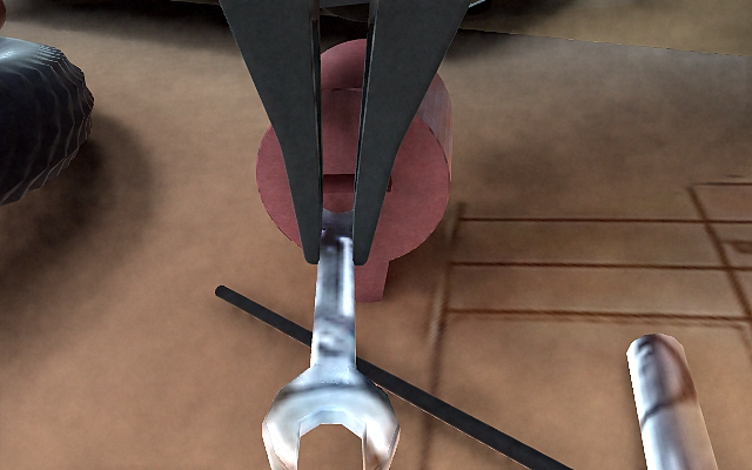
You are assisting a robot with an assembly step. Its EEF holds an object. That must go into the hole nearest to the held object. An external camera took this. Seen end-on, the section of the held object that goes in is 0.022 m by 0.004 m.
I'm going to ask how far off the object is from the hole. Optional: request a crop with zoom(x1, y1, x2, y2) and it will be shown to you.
zoom(240, 90, 490, 340)
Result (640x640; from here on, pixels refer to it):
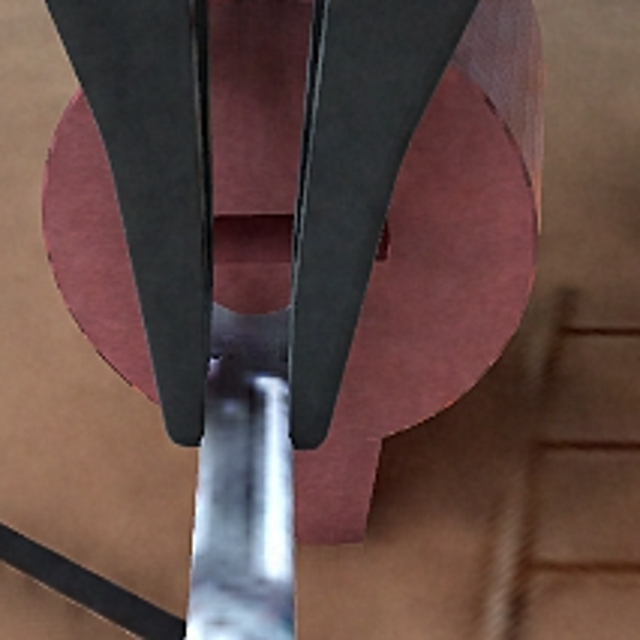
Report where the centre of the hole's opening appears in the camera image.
(286, 238)
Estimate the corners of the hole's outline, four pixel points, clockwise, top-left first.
(181, 216), (387, 211), (391, 261), (188, 264)
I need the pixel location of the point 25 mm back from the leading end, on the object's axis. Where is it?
(248, 369)
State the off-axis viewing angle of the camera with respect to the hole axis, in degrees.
27°
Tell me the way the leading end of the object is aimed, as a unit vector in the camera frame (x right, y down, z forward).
[-0.04, -0.46, 0.89]
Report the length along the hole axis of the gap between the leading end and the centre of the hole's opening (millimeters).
2.1 mm
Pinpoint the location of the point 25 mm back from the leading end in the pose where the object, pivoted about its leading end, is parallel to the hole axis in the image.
(214, 380)
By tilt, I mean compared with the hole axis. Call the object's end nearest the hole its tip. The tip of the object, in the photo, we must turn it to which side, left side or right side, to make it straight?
right
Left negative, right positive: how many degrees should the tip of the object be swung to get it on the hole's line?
7°
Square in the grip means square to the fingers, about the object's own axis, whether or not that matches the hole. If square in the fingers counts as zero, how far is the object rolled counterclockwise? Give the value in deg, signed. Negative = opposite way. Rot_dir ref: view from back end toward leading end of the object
-1
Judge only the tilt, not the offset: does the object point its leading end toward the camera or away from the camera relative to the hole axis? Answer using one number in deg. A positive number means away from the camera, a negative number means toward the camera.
6
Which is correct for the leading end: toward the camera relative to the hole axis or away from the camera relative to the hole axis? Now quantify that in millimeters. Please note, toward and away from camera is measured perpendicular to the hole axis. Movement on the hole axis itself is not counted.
Away, 4.6 mm
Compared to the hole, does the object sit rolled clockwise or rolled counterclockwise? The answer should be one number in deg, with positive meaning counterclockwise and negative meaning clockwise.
-8
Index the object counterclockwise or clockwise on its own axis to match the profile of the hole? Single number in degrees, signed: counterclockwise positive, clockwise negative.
8
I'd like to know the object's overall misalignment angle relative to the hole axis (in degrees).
9°
